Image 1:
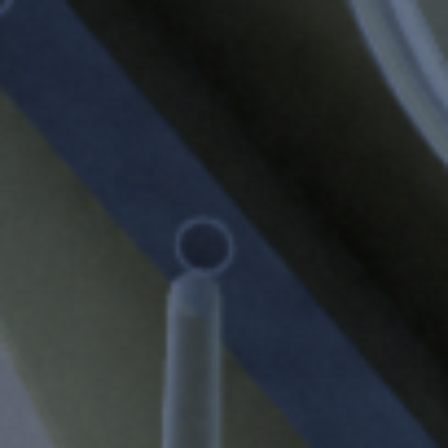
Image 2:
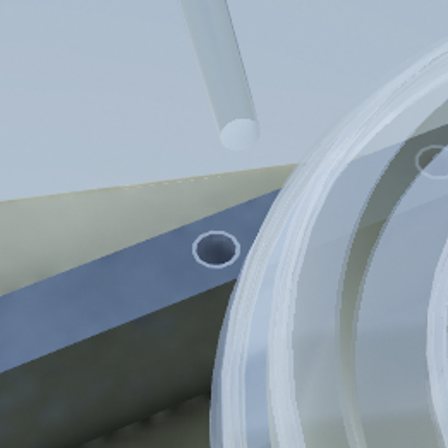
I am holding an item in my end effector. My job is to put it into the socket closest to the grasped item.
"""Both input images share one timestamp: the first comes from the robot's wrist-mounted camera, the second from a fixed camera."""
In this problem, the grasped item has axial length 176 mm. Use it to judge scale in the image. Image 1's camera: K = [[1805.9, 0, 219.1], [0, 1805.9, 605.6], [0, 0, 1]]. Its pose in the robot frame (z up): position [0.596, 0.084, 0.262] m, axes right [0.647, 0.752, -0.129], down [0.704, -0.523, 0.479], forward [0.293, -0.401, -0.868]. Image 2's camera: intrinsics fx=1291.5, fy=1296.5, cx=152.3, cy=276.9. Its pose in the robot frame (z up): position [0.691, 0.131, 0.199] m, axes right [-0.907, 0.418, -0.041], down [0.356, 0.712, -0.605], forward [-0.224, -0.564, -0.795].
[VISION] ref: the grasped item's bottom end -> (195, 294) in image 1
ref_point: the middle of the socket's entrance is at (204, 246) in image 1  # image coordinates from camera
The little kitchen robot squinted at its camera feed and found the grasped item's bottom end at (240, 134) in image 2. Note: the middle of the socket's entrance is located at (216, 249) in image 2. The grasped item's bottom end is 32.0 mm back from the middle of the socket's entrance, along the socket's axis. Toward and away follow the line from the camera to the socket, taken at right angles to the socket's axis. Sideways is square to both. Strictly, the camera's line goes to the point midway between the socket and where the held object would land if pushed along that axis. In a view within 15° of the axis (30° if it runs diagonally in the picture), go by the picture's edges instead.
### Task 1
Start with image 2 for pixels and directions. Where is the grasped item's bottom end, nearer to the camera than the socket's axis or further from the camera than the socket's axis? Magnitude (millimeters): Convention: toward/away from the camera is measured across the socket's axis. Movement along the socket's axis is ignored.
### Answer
nearer, 4.3 mm
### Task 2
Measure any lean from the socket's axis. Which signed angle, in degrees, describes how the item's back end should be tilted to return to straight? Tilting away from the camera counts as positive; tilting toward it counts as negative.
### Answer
+5°
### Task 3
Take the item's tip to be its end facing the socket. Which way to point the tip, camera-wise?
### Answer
Toward the camera.
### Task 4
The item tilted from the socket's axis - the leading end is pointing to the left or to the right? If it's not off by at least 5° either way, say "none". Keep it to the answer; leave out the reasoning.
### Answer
right
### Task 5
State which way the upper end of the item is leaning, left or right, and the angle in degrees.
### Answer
Left, 11 degrees
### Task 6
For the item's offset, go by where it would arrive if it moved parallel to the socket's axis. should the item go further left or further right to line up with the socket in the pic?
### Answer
further left
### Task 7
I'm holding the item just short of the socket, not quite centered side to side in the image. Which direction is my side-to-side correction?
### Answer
Leftward.
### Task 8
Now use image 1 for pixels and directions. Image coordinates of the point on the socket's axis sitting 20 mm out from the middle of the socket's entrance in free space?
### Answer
(182, 296)
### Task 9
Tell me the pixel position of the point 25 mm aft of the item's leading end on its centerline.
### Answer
(192, 409)
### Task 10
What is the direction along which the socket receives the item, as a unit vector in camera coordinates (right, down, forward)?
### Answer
[0.13, -0.48, 0.87]
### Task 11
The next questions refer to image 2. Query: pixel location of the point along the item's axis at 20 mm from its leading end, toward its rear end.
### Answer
(213, 40)
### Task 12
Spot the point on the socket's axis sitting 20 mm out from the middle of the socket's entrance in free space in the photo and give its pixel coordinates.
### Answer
(215, 168)
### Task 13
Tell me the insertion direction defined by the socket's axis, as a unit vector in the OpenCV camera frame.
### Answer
[0.04, 0.61, 0.79]
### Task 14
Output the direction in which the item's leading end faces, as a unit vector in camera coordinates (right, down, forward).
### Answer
[0.23, 0.53, 0.82]
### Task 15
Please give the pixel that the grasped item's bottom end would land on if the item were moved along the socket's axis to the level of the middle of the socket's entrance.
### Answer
(237, 269)
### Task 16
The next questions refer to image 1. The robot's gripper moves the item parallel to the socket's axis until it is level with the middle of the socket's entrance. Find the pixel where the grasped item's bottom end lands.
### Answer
(229, 214)
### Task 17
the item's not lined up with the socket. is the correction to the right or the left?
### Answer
to the left
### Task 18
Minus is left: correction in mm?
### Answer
-1.3 mm
